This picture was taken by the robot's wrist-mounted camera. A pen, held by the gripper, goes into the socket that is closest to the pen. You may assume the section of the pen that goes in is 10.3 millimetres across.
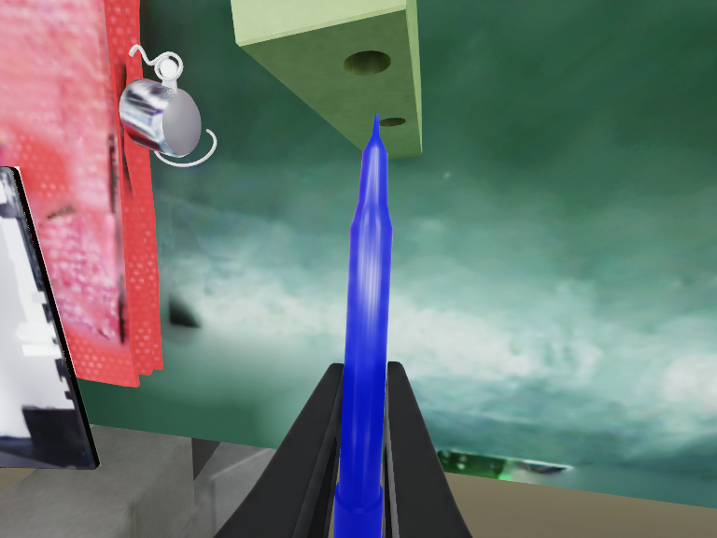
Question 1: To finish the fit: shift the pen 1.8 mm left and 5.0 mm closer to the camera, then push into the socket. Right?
No. That move goes the wrong way. Swing the pen's tail end 5° right and 9° farther from the camera, pivoting on its leading end. Move the pen 1.8 mm left and 5.0 mm farther from the camera. Then push it straight in.
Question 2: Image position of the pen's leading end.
(376, 114)
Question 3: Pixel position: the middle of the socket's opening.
(367, 64)
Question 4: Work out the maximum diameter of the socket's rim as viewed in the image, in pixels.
49 px
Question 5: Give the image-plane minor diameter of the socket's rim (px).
24 px
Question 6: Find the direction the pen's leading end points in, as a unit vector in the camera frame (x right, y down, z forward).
[0.05, -1.00, -0.04]
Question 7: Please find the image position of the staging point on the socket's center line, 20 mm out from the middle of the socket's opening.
(371, 150)
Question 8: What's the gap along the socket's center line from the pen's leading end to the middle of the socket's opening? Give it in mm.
13.2 mm
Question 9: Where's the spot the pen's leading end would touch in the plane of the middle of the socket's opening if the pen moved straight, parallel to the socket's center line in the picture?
(374, 52)
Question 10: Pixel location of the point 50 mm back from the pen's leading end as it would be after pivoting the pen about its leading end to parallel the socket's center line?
(385, 314)
